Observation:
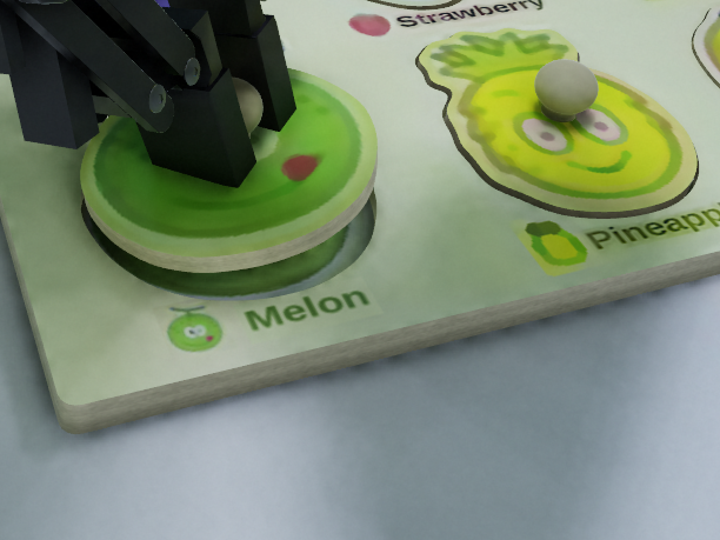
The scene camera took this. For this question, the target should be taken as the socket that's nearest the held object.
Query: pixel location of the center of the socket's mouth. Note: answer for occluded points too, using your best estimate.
(217, 174)

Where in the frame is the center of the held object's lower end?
(216, 146)

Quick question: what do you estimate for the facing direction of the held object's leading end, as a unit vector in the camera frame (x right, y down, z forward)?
[0.10, 0.77, 0.63]

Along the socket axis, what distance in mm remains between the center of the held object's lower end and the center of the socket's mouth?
6.6 mm

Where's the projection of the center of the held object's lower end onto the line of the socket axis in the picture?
(220, 148)

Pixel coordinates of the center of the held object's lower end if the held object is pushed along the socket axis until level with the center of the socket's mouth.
(214, 173)

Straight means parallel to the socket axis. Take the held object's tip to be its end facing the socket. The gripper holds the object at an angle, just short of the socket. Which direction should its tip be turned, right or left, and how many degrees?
Left, 10 degrees

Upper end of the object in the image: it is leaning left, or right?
left

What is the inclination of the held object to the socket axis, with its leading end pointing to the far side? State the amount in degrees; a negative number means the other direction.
2

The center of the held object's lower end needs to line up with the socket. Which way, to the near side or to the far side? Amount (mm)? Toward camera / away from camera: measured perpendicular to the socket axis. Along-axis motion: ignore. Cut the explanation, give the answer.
0.4 mm to the near side
